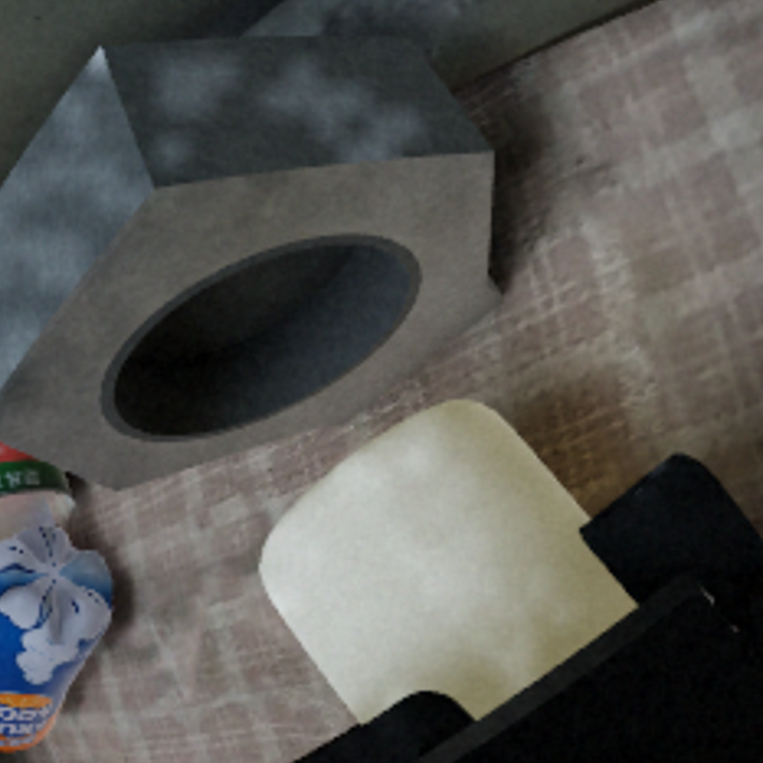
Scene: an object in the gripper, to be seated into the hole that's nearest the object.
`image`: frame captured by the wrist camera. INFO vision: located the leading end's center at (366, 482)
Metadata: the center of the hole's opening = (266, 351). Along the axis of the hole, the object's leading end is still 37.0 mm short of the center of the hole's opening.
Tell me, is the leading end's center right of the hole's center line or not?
yes
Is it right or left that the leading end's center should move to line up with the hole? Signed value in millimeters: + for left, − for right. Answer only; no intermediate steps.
7.5
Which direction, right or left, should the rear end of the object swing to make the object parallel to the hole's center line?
left
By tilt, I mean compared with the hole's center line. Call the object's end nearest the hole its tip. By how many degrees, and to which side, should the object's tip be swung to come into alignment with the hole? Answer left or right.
10 degrees, right
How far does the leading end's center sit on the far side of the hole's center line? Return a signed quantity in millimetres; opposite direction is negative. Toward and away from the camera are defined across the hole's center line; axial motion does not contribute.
16.1
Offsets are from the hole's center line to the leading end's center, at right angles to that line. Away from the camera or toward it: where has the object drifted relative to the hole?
Away from it
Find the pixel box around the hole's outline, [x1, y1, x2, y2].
[113, 244, 408, 435]
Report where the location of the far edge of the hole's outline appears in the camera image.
(294, 401)
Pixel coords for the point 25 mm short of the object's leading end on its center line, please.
(428, 561)
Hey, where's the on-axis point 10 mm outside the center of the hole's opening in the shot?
(283, 385)
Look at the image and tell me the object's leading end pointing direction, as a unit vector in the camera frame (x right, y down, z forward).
[-0.62, -0.75, 0.25]
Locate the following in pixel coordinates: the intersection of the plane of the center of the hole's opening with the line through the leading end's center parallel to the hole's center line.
(304, 361)
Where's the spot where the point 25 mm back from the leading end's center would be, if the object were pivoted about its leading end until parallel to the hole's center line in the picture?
(414, 571)
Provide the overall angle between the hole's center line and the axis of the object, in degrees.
10
